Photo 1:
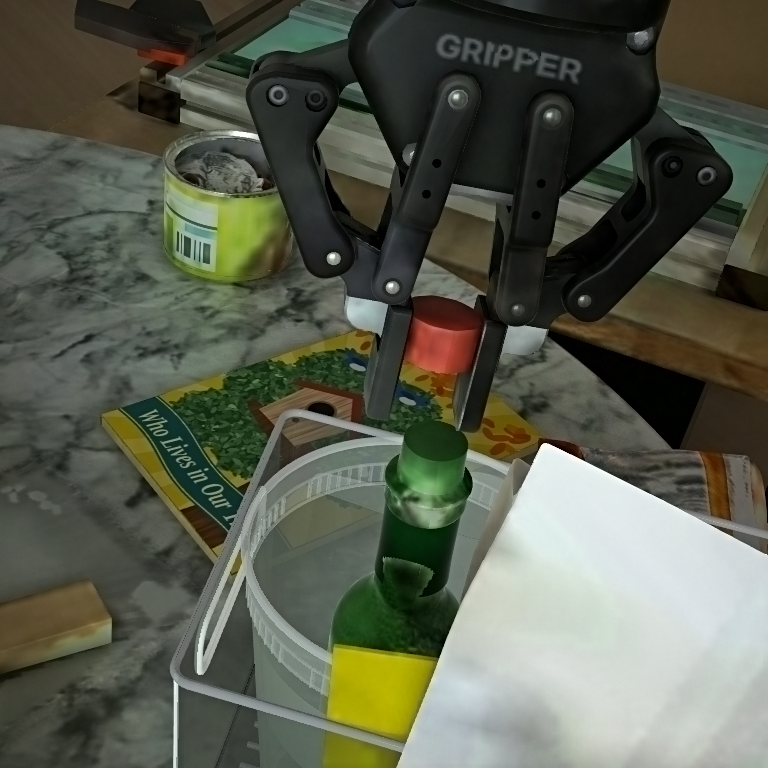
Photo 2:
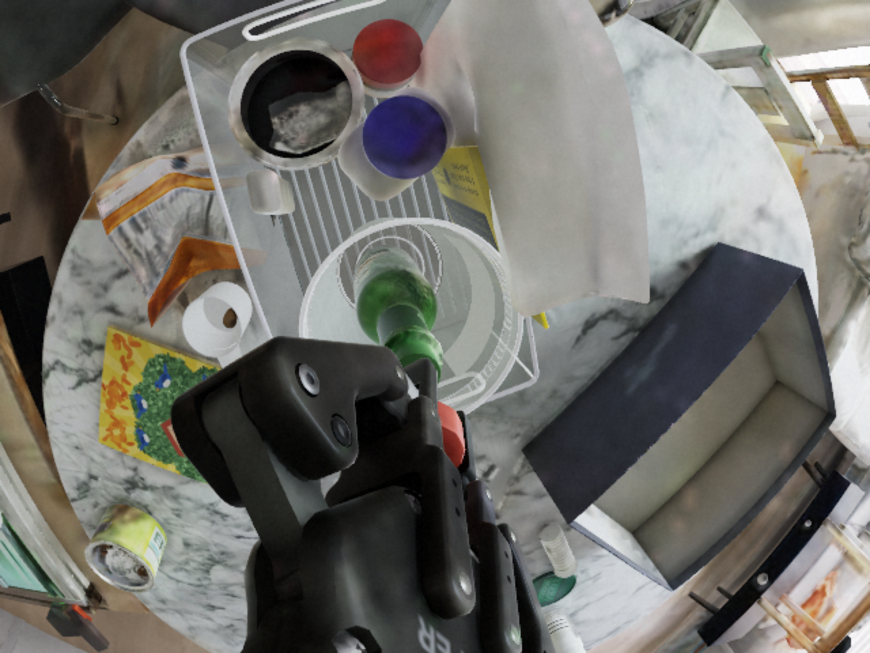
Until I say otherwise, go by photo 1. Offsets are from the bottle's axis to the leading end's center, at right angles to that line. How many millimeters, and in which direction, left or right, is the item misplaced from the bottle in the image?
5 mm, left

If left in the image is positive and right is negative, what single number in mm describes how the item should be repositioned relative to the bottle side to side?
-5 mm

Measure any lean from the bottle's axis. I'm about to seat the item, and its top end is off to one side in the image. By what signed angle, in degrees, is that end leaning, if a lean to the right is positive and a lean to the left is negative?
4°

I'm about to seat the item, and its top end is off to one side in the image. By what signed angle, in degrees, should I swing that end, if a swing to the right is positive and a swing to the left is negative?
-4°

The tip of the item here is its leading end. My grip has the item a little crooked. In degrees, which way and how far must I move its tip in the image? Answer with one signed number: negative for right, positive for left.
-4°

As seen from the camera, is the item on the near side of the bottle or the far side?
far

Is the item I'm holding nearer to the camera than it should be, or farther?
It's farther than it should be.

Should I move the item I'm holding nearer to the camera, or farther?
I should move it nearer.

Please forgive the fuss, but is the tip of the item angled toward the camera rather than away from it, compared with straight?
Yes
